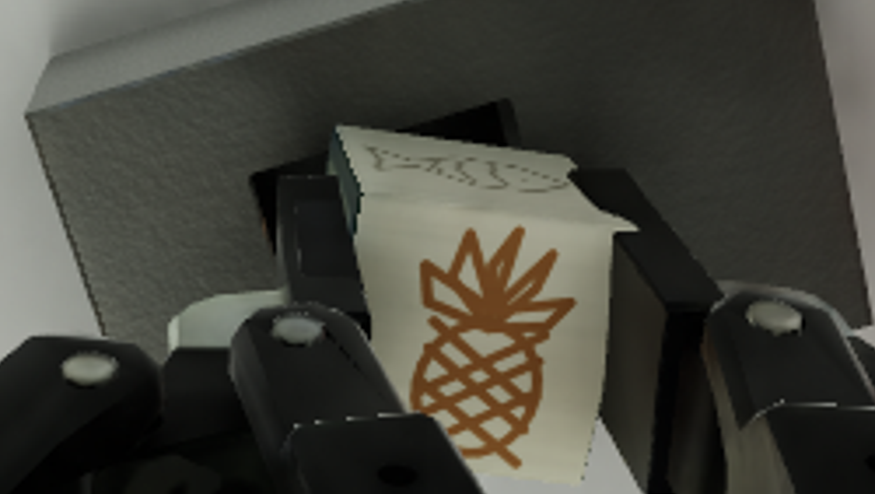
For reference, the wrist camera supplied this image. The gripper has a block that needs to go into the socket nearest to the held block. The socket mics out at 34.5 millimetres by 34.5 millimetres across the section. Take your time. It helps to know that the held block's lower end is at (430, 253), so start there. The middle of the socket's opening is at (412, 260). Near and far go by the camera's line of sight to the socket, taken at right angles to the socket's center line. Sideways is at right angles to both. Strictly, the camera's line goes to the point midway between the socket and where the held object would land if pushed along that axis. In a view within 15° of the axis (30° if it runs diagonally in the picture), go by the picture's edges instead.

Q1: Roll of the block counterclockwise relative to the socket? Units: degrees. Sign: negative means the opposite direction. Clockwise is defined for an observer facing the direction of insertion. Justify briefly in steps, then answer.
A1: Across its leading end, its midline runs from (312, 238) to (545, 268)
Matched to the socket, that would run from (315, 287) to (544, 219)
So it's rolled about 25° clockwise
So: -25
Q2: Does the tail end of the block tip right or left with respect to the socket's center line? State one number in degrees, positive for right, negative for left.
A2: 0
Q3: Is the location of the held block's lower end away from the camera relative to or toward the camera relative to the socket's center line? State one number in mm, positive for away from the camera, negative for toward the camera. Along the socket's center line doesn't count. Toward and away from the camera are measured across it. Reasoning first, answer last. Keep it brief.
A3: Leading end at (430, 253), socket at (412, 260)
Gap along the axis ≈ 1.1 mm
Pushed straight in, it lands at (428, 250)
Its miss has a component of 2.0 px toward the camera
Scale that way ≈ 7.31 px/mm
Offset = 2.0 / 7.31 = 0.3 mm
So: -0.3
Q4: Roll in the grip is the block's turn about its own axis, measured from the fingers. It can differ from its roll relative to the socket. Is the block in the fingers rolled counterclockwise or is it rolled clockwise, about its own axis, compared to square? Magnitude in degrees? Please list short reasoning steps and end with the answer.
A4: Across its leading end, its midline runs from (312, 238) to (545, 268)
Square in the fingers, that would run from (311, 254) to (547, 253)
So it's rolled about 8° clockwise
So: 8 degrees clockwise
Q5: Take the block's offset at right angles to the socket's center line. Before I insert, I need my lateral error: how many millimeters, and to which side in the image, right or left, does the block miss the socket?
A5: 2.4 mm, right
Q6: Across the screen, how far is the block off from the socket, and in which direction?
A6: 2.4 mm to the right
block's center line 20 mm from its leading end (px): (458, 308)
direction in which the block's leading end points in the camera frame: [-0.06, -0.26, 0.96]
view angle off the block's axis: 21 degrees
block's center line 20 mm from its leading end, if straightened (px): (458, 311)
